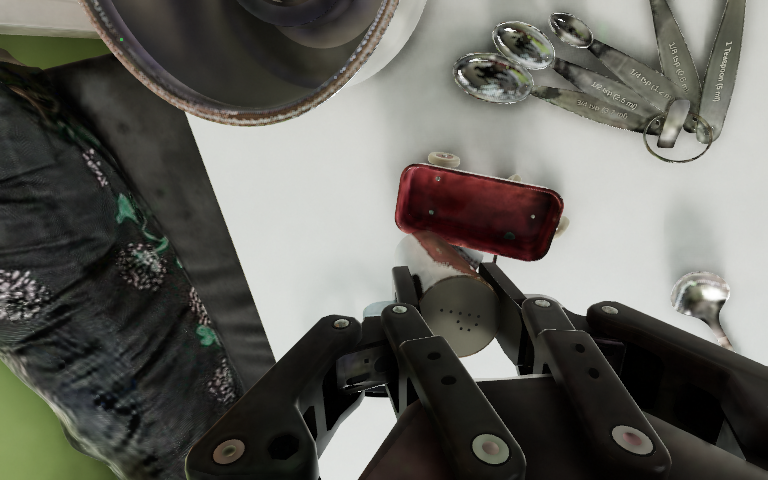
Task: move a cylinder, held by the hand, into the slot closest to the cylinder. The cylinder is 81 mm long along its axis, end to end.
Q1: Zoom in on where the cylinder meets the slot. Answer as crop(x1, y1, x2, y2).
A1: crop(120, 60, 540, 480)
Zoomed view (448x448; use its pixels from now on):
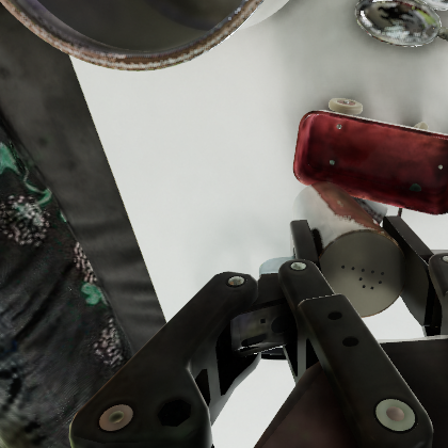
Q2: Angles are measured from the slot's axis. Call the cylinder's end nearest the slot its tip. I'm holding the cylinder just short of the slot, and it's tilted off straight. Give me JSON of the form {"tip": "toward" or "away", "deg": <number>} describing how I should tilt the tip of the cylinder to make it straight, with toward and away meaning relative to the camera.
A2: {"tip": "toward", "deg": 16}
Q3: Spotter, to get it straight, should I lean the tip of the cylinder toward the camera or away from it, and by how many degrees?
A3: Toward the camera, 16°
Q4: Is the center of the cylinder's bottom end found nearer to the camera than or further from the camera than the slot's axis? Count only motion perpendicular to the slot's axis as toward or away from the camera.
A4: further
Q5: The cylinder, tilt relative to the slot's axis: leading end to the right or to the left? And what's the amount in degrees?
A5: left, 16°
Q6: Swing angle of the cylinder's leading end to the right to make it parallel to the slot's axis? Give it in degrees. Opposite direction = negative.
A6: 16
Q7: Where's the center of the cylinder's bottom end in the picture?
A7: (322, 211)
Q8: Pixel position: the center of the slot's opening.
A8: (376, 164)
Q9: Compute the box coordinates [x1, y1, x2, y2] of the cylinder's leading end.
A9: [291, 181, 352, 240]
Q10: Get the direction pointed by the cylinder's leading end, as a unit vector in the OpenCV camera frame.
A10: [-0.07, -0.22, 0.97]
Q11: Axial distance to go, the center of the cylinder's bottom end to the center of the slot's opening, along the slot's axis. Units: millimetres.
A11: 38 mm
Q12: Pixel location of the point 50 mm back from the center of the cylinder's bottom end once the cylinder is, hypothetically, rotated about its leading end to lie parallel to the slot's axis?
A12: (301, 264)
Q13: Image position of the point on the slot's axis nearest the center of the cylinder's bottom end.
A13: (372, 190)
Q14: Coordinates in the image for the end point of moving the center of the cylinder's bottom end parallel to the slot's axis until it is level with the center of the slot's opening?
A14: (333, 183)
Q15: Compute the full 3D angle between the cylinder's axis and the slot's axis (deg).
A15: 23°
